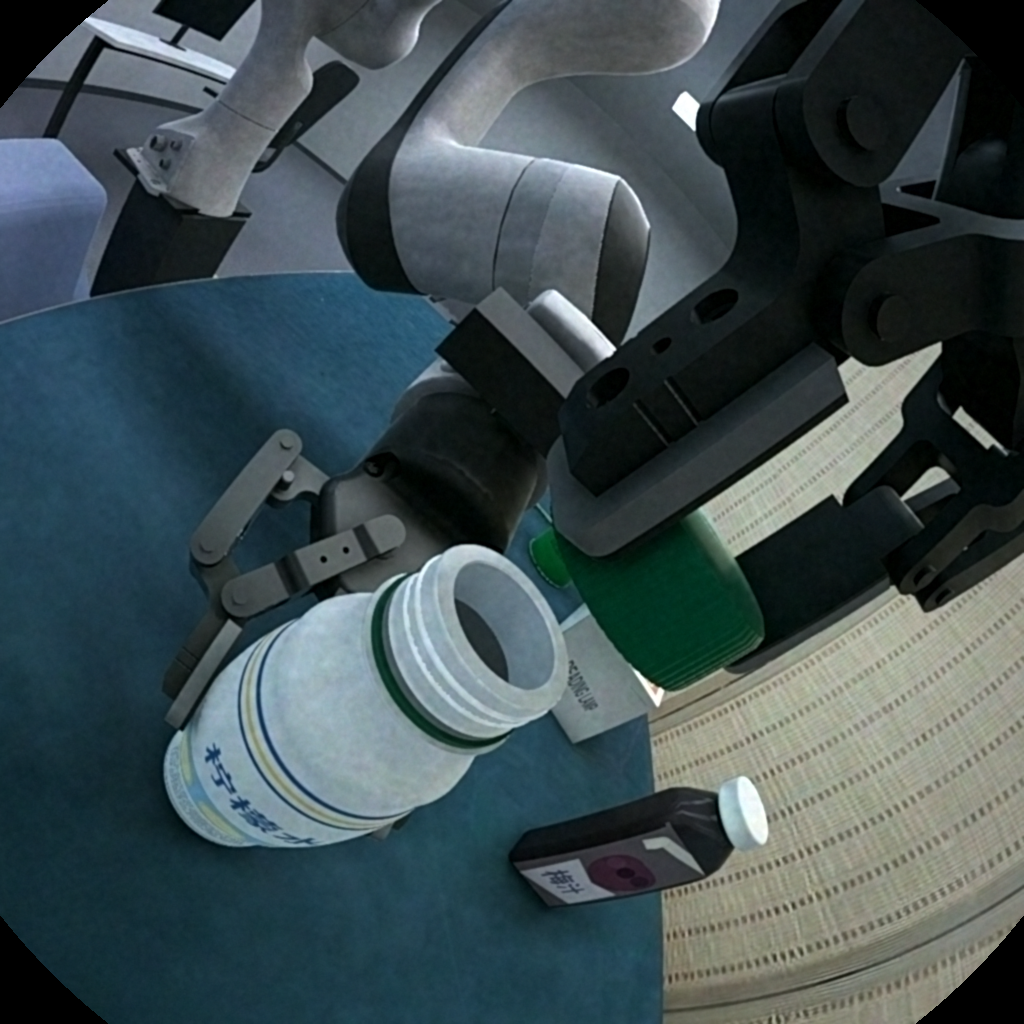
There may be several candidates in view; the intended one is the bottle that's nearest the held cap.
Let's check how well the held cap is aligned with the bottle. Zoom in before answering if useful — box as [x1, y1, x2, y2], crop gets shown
[380, 410, 870, 900]
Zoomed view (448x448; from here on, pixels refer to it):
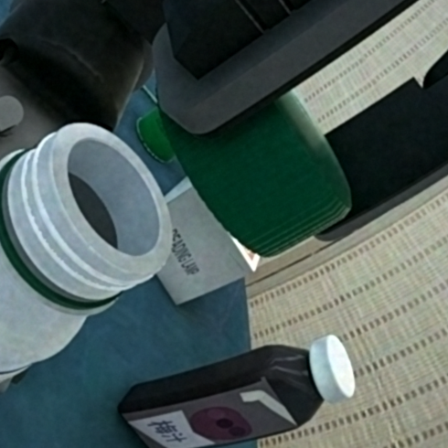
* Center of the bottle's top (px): (118,194)
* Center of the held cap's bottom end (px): (225,160)
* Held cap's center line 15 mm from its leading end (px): (290,117)
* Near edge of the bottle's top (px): (67,220)
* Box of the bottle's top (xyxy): [50, 121, 174, 275]
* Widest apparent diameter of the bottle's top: 172 px
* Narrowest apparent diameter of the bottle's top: 95 px
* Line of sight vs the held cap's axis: 73 degrees
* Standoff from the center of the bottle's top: 19.5 mm
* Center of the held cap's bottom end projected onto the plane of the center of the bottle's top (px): (150,206)
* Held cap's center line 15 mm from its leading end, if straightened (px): (289,117)
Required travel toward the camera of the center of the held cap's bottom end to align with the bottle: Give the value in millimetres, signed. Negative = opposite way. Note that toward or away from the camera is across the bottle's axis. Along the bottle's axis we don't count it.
+8.2
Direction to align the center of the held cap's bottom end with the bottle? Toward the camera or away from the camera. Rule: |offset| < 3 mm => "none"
Toward
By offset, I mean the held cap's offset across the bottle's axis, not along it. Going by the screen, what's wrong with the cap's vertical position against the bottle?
It's low
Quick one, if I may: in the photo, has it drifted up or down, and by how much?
Down, 5.5 mm
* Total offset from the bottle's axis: 9.9 mm
